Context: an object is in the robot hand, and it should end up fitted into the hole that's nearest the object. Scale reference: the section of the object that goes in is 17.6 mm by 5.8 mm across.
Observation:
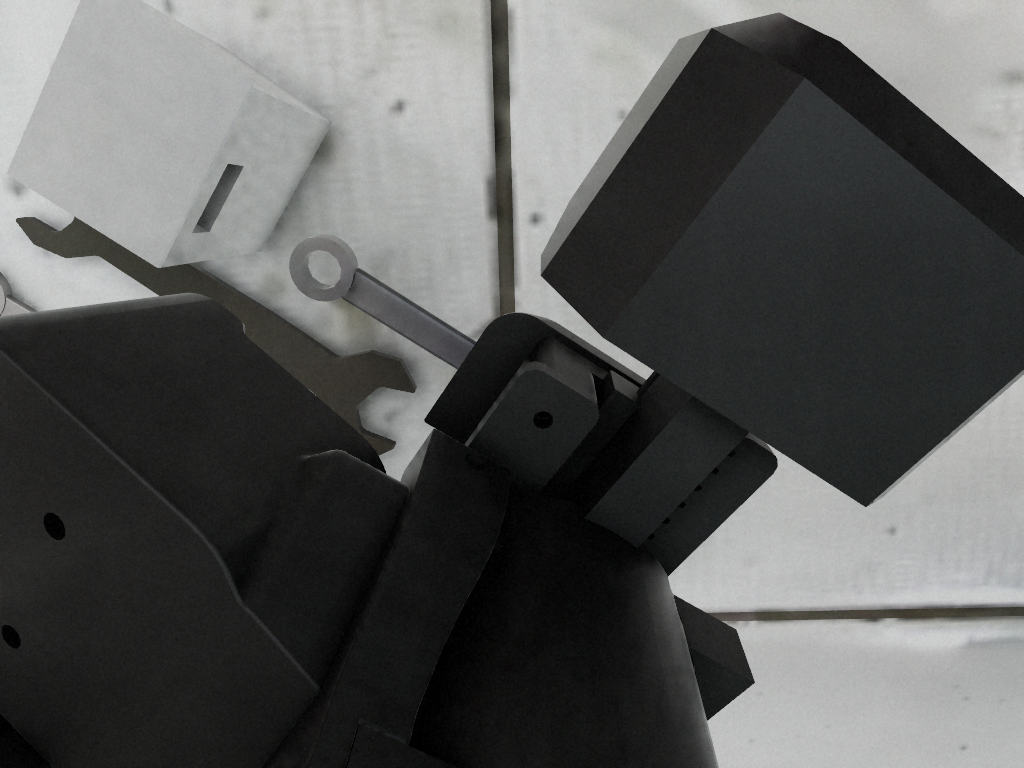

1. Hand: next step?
Swing the object's tail end 3 degrees toward the camera, pivoting on its leading end. Turn it 5 degrees clockwise, as seen from its tail end. Move the object 7.3 mm away from the camera. Then guide it straight in.
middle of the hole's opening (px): (218, 199)
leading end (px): (295, 250)
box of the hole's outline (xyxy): [191, 163, 244, 233]
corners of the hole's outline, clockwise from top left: (228, 163), (244, 166), (209, 232), (191, 233)
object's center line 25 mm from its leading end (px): (375, 298)
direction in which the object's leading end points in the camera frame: [-0.84, -0.51, -0.20]
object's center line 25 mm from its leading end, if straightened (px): (373, 301)
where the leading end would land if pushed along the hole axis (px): (208, 193)
